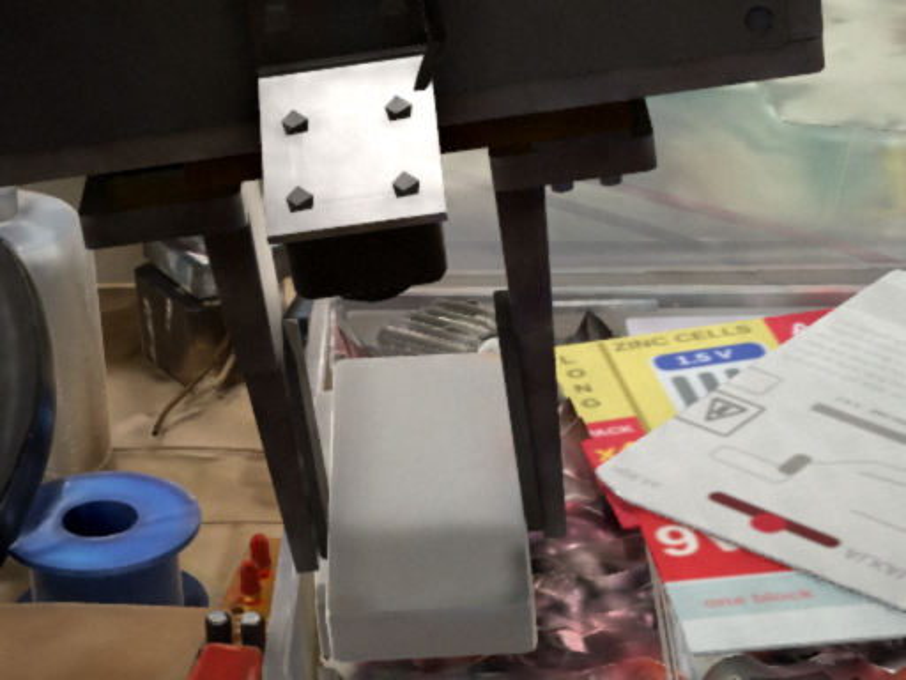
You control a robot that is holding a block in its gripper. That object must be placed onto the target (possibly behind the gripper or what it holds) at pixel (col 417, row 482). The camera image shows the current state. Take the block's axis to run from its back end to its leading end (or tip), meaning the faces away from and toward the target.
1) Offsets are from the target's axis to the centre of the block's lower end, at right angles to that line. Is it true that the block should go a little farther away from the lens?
Yes
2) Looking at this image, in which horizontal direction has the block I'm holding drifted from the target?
To the right.
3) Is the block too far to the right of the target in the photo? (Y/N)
Y
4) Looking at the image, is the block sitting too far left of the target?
No
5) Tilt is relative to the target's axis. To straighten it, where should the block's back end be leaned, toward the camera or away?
It should be leaned away from the camera.
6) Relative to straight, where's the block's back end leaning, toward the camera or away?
It's leaning toward the camera.
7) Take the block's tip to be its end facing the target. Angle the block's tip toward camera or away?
toward
